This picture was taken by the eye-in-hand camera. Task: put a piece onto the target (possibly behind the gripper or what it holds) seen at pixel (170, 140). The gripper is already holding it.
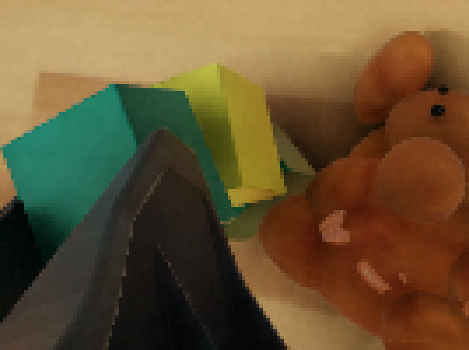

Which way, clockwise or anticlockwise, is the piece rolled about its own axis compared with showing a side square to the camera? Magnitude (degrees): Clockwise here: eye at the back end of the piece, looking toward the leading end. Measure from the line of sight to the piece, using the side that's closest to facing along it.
16 degrees anticlockwise

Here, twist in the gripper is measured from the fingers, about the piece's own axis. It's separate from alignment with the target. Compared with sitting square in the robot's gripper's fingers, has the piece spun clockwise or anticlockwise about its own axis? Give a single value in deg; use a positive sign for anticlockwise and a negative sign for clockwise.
+3

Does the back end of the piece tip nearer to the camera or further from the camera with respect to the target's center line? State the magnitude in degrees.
2 degrees nearer

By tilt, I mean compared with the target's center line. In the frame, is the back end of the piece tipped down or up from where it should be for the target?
down

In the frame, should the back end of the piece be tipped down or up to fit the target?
up

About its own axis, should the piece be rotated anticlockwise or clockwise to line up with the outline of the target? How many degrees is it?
9 degrees clockwise

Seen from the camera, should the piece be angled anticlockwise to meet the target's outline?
No
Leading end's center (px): (156, 178)
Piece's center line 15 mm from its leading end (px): (121, 183)
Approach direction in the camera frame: [0.45, 0.11, 0.89]
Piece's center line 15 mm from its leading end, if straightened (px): (121, 172)
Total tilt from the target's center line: 8 degrees
